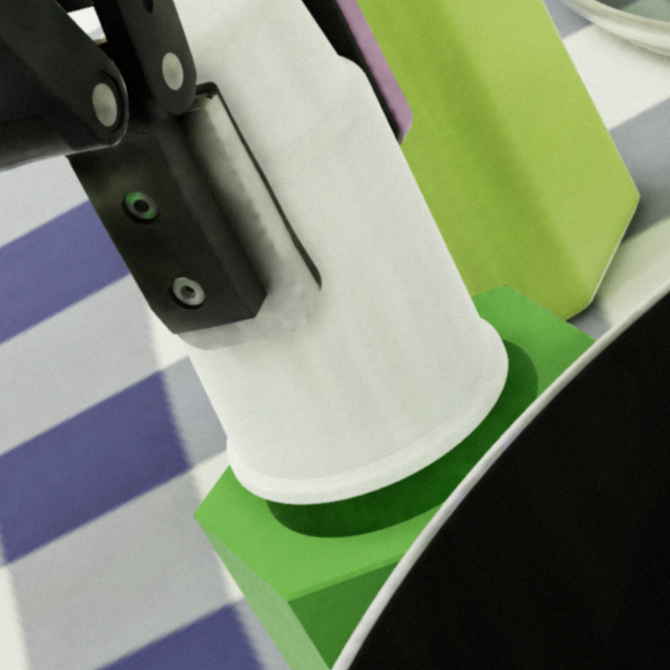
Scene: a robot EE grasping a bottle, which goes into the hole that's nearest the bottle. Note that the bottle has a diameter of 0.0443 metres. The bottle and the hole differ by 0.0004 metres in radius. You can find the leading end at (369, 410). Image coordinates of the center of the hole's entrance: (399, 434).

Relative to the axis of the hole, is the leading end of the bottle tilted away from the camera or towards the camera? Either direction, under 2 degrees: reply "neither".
neither
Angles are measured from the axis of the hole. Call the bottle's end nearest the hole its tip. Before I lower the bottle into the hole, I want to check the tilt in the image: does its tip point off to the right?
No
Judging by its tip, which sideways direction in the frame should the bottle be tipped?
Right
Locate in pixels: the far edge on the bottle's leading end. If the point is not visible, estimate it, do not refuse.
(333, 348)
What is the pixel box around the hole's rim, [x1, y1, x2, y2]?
[265, 335, 537, 537]
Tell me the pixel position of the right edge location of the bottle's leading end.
(502, 343)
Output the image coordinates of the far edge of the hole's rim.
(361, 369)
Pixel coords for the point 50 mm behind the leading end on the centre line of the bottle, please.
(237, 133)
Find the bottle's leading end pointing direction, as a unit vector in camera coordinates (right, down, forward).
[0.40, 0.77, 0.50]
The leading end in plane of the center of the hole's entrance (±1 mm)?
no
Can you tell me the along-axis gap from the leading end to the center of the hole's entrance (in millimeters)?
6.1 mm
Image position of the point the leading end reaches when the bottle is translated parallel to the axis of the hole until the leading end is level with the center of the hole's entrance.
(386, 440)
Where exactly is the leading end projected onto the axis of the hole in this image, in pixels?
(382, 403)
